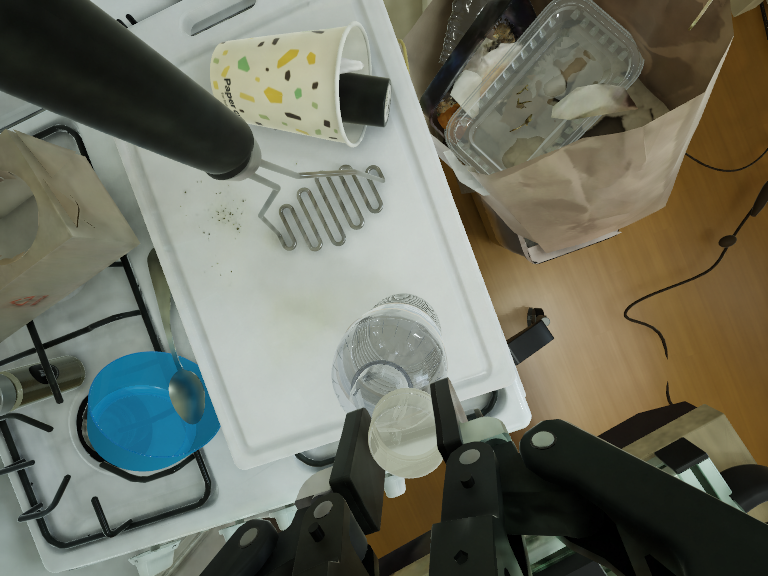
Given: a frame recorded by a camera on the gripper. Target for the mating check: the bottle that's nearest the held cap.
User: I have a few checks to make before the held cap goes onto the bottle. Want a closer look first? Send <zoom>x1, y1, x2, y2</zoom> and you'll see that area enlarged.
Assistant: <zoom>330, 330, 510, 510</zoom>
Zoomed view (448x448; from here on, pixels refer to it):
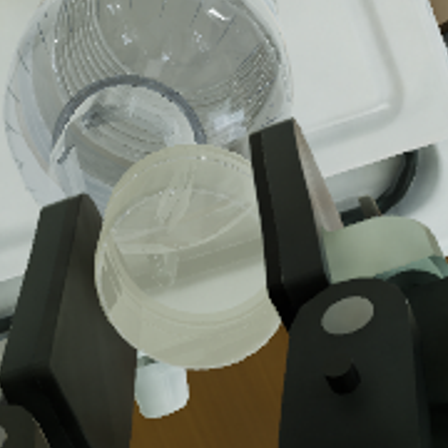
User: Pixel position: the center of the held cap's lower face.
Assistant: (196,233)
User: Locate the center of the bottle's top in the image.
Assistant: (121,174)
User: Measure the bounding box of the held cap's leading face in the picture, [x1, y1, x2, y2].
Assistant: [103, 143, 291, 321]
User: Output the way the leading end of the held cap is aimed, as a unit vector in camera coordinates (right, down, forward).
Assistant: [0.12, -0.12, 0.99]
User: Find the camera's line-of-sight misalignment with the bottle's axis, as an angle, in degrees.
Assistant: 21
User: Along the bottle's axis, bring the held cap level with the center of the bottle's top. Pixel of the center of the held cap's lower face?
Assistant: (202,184)
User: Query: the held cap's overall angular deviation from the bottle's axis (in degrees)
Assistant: 4
